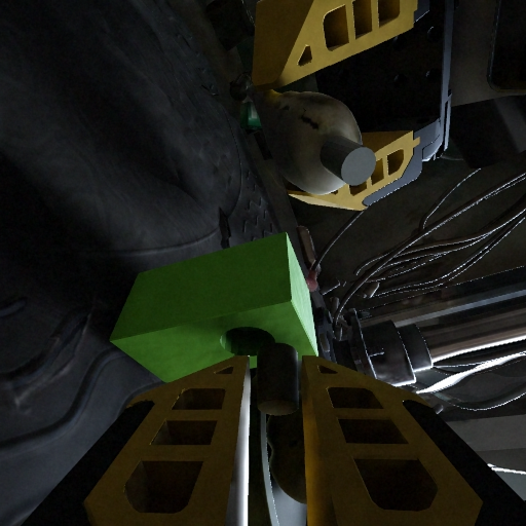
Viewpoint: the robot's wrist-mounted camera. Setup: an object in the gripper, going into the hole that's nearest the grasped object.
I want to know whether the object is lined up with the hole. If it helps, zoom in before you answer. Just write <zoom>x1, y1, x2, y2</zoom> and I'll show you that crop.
<zoom>160, 260, 360, 460</zoom>
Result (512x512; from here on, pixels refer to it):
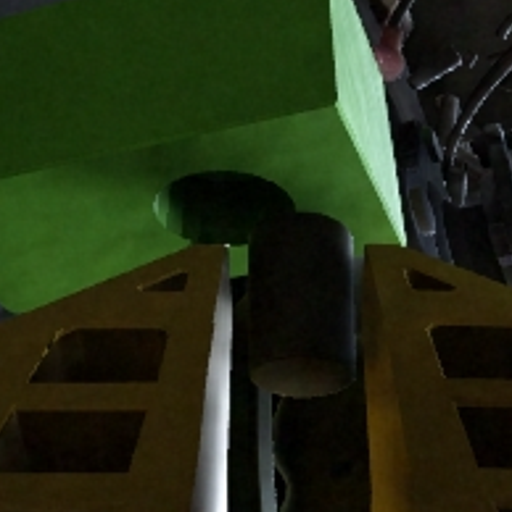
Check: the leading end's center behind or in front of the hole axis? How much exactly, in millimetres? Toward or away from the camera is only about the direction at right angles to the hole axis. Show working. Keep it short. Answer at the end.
Leading end at (299, 238), hole at (224, 211)
Gap along the axis ≈ 3.1 mm
Pushed straight in, it lands at (299, 217)
Its miss has a component of 5.9 px away from the viewer
Scale that way ≈ 3.93 px/mm
Offset = 5.9 / 3.93 = 1.5 mm
Answer: Behind, 1.5 mm
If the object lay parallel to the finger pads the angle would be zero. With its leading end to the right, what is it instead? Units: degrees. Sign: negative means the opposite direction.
0
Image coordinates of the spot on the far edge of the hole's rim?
(226, 246)
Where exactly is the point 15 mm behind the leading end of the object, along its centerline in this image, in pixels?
(301, 351)
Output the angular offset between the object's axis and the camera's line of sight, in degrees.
60°
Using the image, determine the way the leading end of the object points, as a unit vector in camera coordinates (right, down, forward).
[0.02, -0.68, 0.74]
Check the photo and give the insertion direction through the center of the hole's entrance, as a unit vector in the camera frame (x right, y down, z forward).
[0.01, -0.69, 0.73]
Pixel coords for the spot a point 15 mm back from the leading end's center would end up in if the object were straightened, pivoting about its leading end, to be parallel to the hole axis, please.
(303, 352)
